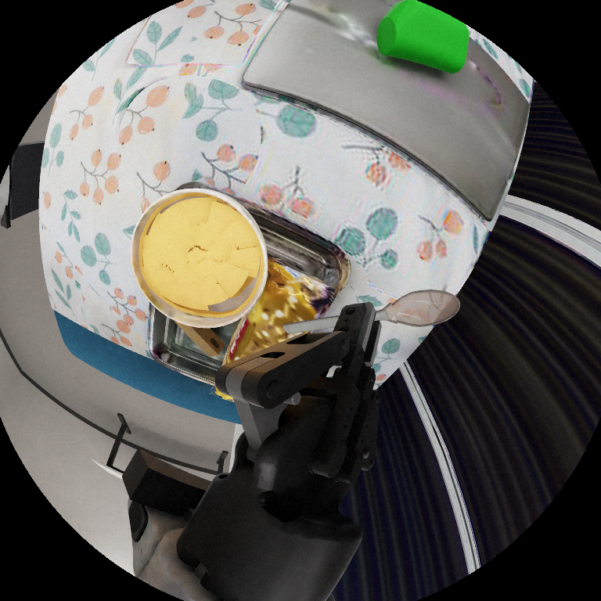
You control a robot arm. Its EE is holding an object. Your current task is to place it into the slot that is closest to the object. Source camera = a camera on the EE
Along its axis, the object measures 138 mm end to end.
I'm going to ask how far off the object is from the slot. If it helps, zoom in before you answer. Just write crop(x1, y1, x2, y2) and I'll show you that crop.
crop(190, 250, 390, 450)
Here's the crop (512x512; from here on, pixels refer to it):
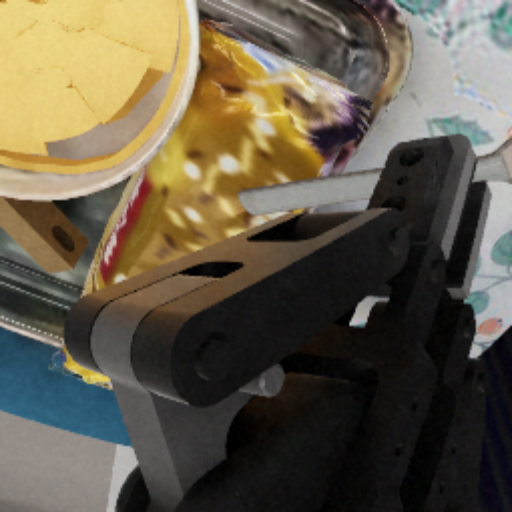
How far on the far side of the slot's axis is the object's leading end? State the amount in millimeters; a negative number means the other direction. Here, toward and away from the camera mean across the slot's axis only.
0.5
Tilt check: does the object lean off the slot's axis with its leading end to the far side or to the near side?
far side
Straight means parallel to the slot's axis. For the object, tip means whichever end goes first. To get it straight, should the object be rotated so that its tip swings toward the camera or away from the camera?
Toward the camera
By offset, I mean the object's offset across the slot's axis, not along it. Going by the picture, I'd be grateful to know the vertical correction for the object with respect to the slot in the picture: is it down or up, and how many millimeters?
Up, 2.3 mm
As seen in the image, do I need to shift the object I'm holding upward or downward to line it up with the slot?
upward
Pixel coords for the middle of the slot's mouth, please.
(63, 238)
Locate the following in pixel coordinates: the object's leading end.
(243, 203)
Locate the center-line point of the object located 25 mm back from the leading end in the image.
(305, 195)
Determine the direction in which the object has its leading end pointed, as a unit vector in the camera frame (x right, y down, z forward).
[-0.80, 0.17, 0.57]
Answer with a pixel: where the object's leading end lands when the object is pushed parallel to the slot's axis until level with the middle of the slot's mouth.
(65, 243)
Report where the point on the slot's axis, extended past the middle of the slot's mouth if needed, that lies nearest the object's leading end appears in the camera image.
(241, 197)
